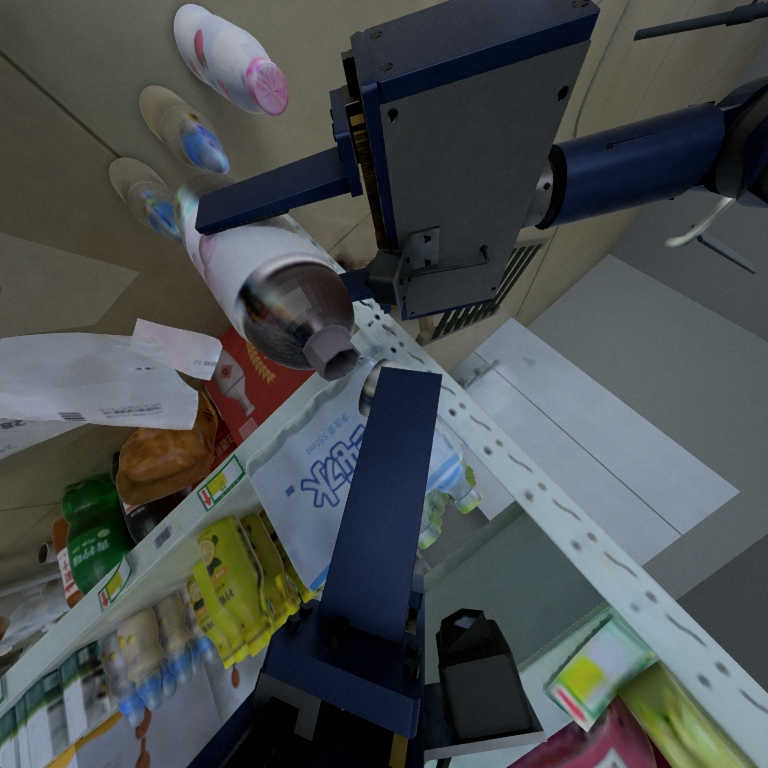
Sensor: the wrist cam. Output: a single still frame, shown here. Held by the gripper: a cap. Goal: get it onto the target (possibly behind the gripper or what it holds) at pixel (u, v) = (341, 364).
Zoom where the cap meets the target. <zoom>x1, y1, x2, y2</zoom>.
<zoom>270, 320, 420, 470</zoom>
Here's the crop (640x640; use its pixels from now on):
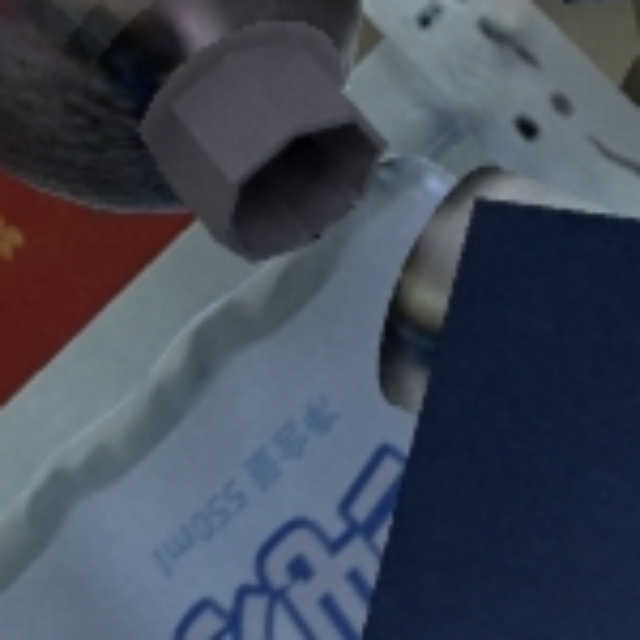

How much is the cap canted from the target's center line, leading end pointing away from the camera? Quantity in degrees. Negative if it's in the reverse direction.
1

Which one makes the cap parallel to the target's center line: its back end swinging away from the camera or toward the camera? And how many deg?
1° away

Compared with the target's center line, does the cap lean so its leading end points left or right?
left

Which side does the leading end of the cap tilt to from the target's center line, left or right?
left

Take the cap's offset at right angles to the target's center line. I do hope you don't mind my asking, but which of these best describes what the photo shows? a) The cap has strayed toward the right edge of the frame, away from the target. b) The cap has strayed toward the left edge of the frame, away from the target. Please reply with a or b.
a

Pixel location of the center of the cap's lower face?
(449, 287)

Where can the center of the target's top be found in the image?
(305, 191)

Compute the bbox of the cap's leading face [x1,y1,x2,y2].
[377, 164, 512, 407]

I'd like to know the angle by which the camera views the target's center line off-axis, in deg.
59

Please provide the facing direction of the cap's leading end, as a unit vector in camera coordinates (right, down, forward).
[-0.87, -0.37, 0.33]

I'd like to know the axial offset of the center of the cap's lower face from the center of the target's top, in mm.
24

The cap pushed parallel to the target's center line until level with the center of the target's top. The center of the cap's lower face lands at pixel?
(339, 157)
